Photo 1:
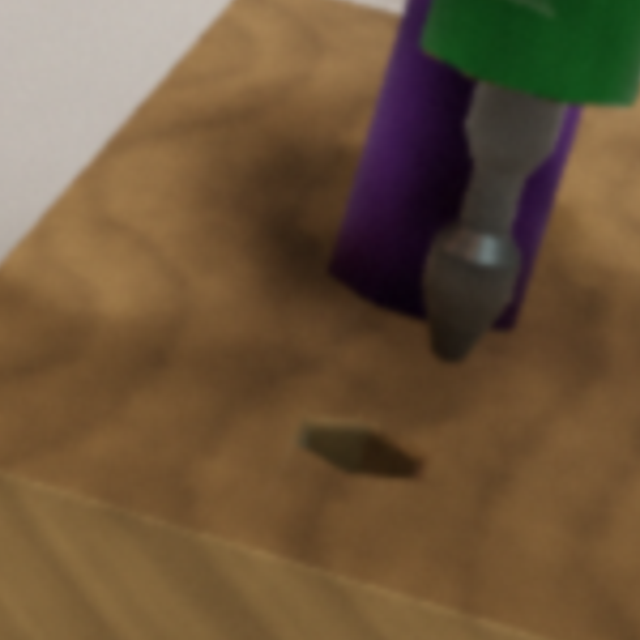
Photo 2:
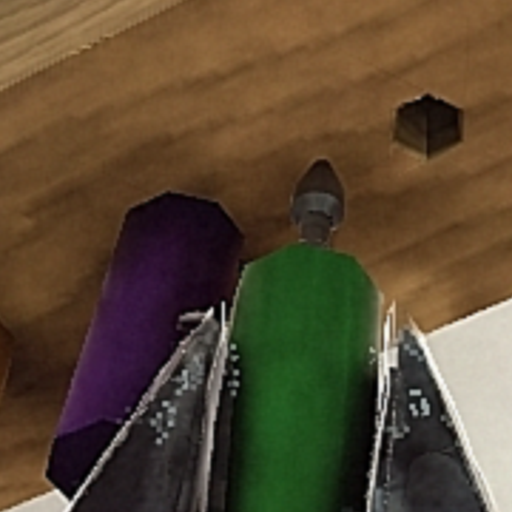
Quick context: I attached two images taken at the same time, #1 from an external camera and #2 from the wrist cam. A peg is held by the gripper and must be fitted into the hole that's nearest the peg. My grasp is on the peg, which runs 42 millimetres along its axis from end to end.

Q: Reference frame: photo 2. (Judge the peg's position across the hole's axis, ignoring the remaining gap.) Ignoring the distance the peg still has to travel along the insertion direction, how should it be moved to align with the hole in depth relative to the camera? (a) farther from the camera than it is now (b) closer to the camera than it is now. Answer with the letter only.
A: b
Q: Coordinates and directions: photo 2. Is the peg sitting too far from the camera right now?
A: Yes
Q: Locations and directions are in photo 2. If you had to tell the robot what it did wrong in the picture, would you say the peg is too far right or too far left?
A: I'd say it's too far left.
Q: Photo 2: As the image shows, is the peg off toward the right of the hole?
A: No
